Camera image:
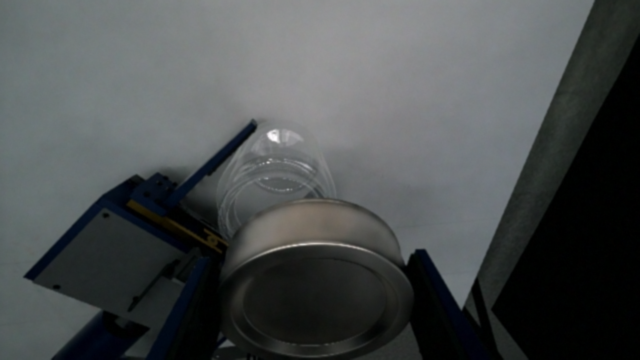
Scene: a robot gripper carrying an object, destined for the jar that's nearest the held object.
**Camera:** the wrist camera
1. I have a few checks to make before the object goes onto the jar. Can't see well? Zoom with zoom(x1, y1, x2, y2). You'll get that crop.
zoom(130, 60, 430, 360)
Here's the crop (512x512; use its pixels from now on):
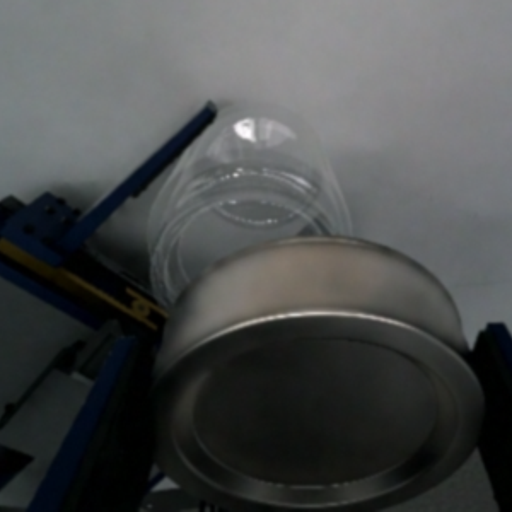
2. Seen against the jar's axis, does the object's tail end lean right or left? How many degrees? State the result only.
Left, 4°
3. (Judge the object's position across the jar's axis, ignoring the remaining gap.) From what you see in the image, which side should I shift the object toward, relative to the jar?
The left
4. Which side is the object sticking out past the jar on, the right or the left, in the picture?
right
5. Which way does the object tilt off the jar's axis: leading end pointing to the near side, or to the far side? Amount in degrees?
Near side, 2°
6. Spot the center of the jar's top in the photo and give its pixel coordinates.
(250, 284)
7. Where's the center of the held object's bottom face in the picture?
(315, 355)
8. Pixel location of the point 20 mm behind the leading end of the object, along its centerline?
(316, 436)
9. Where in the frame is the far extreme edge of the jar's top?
(254, 353)
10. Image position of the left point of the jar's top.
(149, 287)
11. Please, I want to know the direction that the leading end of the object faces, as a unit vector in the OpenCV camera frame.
[-0.04, -0.48, 0.88]
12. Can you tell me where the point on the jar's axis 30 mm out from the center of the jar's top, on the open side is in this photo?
(243, 360)
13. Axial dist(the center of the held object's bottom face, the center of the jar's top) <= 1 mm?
No
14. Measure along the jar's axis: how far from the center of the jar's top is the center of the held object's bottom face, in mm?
30.7 mm
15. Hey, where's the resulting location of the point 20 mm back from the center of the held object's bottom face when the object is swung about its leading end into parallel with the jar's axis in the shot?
(324, 433)
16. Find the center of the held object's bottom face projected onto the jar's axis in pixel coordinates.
(243, 362)
